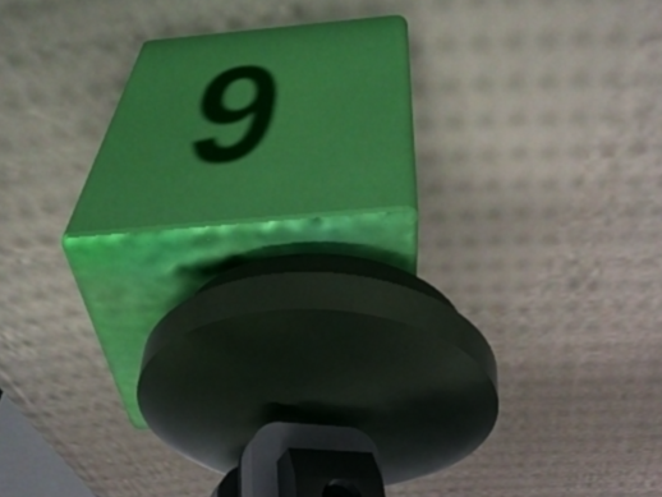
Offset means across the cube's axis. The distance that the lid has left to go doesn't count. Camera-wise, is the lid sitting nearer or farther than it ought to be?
nearer
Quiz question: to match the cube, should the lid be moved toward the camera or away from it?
Away from it
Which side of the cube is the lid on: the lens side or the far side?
the lens side
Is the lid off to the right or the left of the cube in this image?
The right
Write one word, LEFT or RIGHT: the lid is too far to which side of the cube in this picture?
RIGHT
